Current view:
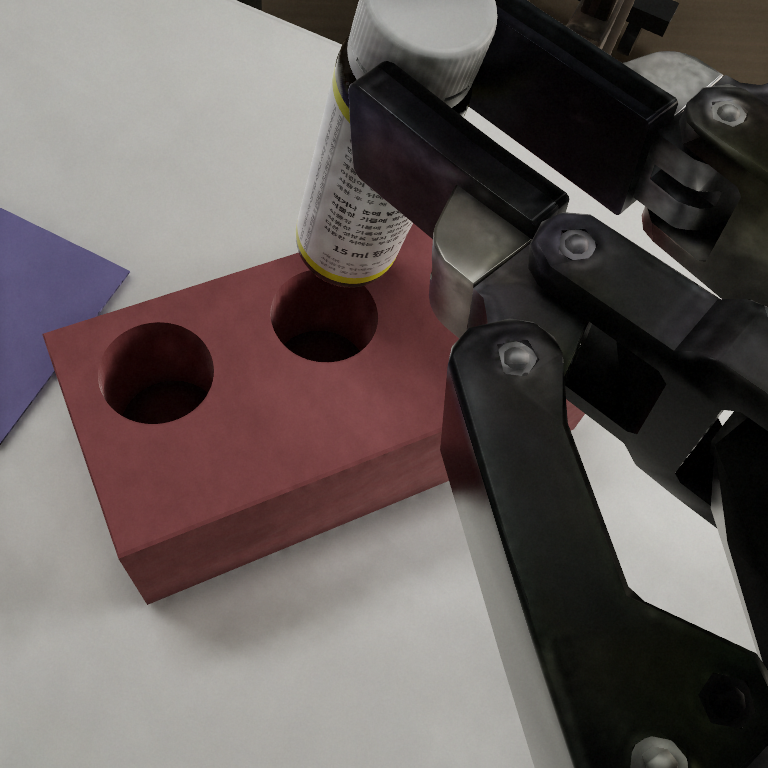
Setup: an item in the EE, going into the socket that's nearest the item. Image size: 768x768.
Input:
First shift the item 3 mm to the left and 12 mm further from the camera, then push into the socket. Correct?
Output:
No. That move goes the wrong way. Swing the item's back end 7° to the left and 7° further from the camera, pivoting on its bottom. Move the item 3 mm to the left and 12 mm nearer to the camera. Then guide it straight in.
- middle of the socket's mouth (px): (324, 314)
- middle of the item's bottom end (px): (345, 243)
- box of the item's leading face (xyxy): [294, 198, 394, 289]
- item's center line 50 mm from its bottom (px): (395, 113)
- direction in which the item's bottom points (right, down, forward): [-0.22, 0.32, 0.92]
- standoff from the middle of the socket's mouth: 13 mm
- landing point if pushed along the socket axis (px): (342, 273)
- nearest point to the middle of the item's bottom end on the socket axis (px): (326, 285)
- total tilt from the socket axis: 10°
